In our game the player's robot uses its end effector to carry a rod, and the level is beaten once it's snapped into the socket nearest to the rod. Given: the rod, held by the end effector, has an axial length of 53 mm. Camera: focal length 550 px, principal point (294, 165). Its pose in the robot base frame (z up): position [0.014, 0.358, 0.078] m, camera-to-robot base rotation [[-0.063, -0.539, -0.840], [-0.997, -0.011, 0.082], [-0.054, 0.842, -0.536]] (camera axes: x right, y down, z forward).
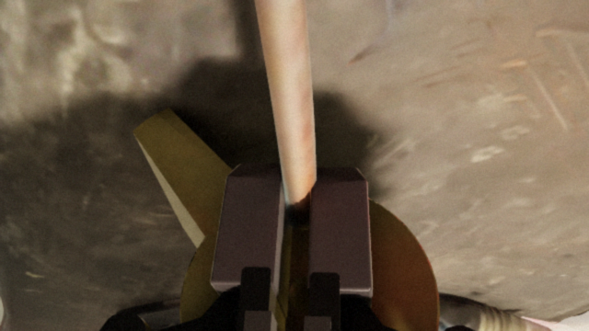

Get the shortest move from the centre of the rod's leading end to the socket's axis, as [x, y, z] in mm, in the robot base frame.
[0.0, -0.6, 7.7]
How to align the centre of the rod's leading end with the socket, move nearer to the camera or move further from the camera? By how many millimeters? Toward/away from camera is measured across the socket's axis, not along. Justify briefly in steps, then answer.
Leading end at (302, 222), socket at (307, 294)
Gap along the axis ≈ 13.6 mm
Pushed straight in, it lands at (306, 255)
Its miss has a component of 39.4 px further from the camera
Scale that way ≈ 5.09 px/mm
Offset = 39.4 / 5.09 = 7.7 mm
=> 7.7 mm nearer
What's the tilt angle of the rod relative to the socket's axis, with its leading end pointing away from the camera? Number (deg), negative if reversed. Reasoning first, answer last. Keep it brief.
Leading end at (302, 222)
30 mm back along its center line: (291, 110)
If it were straight, that would be at (290, 113)
The difference has a component of 3.1 px further from the camera
At about 6.36 px/mm, that's 3.1 / 6.36 = 0.5 mm
Its tail end leans asin(0.5 / 30) = 1° that way, so its leading end points nearer to the camera
=> -1
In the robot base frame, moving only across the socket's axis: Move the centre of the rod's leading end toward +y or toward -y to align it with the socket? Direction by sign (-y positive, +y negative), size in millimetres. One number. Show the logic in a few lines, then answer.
Move to the right ≈ -0.6 mm, along [0.00, -0.99, -0.15]
Move further from the camera ≈ -7.7 mm, along [0.00, 0.15, -0.99]
y: -0.6 × -0.99 + -7.7 × 0.15 = -0.6 mm
=> 0.6
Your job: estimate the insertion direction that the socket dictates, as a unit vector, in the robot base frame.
[-1.00, 0.00, 0.00]
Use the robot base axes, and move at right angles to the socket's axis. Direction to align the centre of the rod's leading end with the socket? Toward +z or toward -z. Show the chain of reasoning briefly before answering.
Move to the right ≈ -0.6 mm, along [0.00, -0.99, -0.15]
Move further from the camera ≈ -7.7 mm, along [0.00, 0.15, -0.99]
z: -0.6 × -0.15 + -7.7 × -0.99 = 7.7 mm
=> +z
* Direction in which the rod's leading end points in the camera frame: [0.06, 0.55, 0.83]
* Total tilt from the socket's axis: 1°
